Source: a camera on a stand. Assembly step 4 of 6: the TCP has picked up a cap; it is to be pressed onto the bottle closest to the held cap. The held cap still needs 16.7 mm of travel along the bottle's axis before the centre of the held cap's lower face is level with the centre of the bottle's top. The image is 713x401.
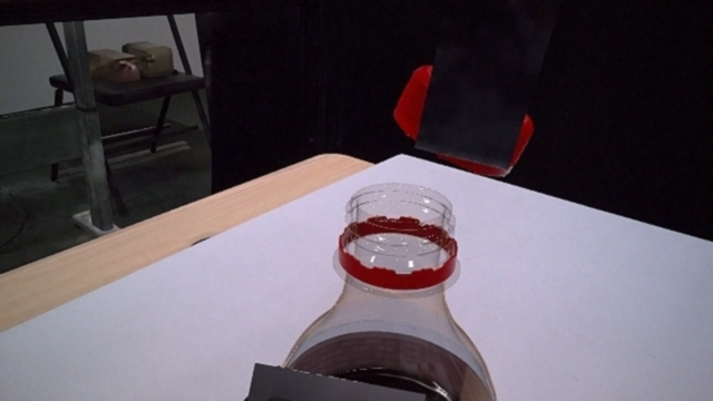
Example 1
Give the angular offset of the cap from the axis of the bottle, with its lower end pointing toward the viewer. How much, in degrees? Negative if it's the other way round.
-1
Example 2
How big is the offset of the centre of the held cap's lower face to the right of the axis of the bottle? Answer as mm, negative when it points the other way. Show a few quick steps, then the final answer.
Lower end at (451, 141), bottle at (401, 202)
Gap along the axis ≈ 16.7 mm
Pushed straight on, it lands at (443, 206)
Its miss has a component of 42.7 px to the right
Scale that way ≈ 4.12 px/mm
Offset = 42.7 / 4.12 = 10.4 mm
Answer: 10.4
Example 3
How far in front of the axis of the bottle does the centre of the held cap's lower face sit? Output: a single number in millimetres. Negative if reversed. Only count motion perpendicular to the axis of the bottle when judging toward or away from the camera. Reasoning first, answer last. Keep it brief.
Lower end at (451, 141), bottle at (401, 202)
Gap along the axis ≈ 16.7 mm
Pushed straight on, it lands at (443, 206)
Its miss has a component of 0.4 px toward the viewer
Scale that way ≈ 1.67 px/mm
Offset = 0.4 / 1.67 = 0.2 mm
Answer: 0.2
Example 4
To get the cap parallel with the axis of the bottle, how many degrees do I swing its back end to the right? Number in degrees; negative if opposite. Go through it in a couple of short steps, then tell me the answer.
Lower end at (451, 141)
10 mm back along its center line: (472, 103)
If it were straight, that would be at (456, 99)
The difference has a component of 16.3 px to the right
At about 4.51 px/mm, that's 16.3 / 4.51 = 3.6 mm
Its back end leans asin(3.6 / 10) = 21° that way, so its lower end points to the left
Answer: -21
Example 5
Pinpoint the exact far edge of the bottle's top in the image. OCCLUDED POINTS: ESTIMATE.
(404, 182)
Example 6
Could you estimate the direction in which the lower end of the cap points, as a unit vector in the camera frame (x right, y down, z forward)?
[-0.40, 0.80, 0.44]
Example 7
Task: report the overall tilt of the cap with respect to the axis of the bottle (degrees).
21
